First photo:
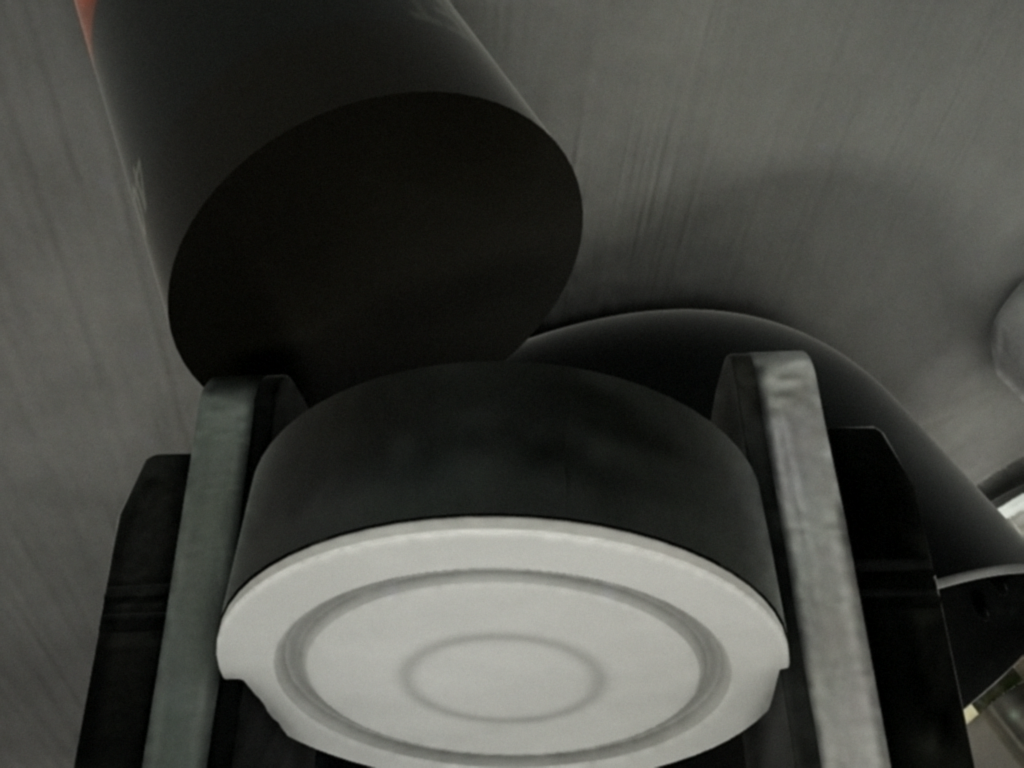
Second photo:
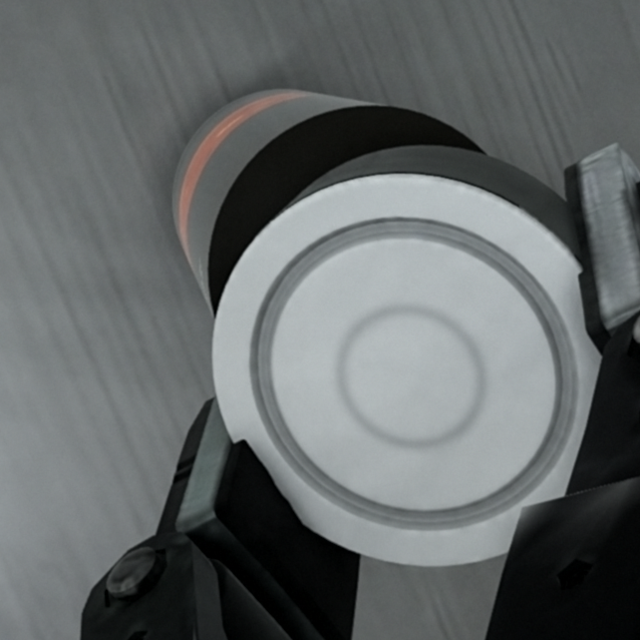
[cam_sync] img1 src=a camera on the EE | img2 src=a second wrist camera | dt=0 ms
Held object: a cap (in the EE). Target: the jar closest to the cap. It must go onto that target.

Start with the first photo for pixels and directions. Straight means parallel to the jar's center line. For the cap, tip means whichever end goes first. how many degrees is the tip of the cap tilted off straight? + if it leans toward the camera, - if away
-9°
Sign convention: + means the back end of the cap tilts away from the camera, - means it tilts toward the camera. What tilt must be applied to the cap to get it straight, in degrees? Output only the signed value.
+9
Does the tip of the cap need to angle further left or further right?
Further left
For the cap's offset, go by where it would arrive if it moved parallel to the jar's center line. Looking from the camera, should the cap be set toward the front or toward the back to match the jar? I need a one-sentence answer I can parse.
It should be set toward the front.
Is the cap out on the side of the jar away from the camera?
Yes
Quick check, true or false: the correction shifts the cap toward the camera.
True
